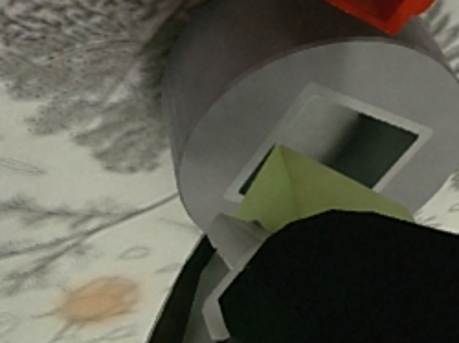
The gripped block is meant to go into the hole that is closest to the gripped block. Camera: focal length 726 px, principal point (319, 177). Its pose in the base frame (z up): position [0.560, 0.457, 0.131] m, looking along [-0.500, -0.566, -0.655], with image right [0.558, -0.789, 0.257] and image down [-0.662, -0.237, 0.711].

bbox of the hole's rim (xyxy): [235, 93, 421, 221]
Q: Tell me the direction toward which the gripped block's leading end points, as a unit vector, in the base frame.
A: [-0.27, -0.28, -0.92]
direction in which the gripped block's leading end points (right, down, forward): [-0.17, -0.41, 0.90]
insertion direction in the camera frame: [-0.26, -0.71, 0.66]
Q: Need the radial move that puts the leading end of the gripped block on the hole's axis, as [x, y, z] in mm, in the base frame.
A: [-0.2, -12.5, 0.0]
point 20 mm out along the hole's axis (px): (360, 245)
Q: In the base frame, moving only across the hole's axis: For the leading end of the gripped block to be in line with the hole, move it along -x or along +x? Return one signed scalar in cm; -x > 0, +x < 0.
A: 0.02
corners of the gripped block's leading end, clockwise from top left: (277, 139), (409, 207), (329, 323), (198, 269)
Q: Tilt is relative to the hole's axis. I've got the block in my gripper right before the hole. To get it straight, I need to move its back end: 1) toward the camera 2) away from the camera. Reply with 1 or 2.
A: 2
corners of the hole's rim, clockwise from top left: (312, 93), (421, 135), (342, 221), (235, 193)
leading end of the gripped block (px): (304, 237)
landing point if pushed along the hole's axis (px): (275, 146)
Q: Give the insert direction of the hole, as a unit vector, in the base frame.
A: [0.00, 0.00, -1.00]
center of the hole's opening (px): (329, 164)
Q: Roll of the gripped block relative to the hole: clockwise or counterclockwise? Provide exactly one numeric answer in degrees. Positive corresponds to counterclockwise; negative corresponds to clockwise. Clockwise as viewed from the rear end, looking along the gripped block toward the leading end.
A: -1
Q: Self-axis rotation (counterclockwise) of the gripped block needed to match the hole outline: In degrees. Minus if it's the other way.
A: 1
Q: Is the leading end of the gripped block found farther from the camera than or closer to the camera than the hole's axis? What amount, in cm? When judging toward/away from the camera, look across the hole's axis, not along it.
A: closer, 0.94 cm
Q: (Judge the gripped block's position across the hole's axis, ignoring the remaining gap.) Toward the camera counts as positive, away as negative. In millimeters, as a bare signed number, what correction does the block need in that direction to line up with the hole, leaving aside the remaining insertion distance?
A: -9.4
